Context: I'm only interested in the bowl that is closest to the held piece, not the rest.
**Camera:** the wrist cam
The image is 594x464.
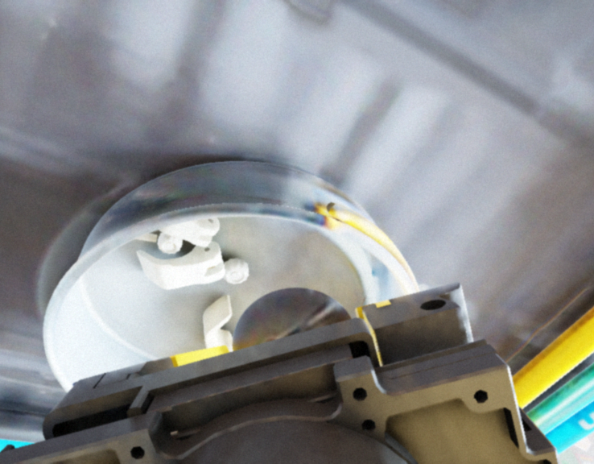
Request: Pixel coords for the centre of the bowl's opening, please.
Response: [242, 357]
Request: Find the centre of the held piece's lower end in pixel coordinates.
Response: [295, 344]
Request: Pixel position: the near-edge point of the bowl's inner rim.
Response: [225, 217]
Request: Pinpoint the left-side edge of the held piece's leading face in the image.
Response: [232, 347]
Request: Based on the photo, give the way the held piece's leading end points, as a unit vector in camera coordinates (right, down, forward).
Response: [-0.05, -0.31, 0.95]
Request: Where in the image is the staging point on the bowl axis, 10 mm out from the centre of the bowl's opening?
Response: [242, 377]
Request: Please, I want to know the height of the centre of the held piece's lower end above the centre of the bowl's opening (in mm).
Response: 12.2 mm
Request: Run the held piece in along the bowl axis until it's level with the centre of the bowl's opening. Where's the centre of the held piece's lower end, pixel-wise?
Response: [292, 319]
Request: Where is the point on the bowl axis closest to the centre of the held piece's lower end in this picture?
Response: [242, 382]
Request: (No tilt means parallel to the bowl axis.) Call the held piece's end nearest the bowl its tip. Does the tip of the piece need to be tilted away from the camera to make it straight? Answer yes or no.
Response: no
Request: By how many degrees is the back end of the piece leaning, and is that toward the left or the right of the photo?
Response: 3°, toward the left.
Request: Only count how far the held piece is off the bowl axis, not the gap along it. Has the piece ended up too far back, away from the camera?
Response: No
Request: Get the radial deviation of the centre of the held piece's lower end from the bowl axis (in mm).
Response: 30.3 mm
